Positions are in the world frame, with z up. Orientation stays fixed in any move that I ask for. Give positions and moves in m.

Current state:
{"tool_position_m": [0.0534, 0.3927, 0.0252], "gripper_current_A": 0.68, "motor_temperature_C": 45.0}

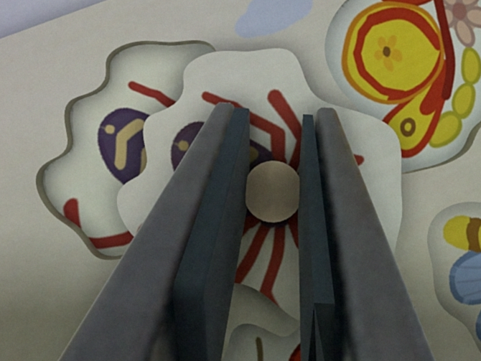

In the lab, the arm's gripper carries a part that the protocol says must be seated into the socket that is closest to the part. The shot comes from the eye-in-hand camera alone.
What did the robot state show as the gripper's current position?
[0.0534, 0.3927, 0.0252]
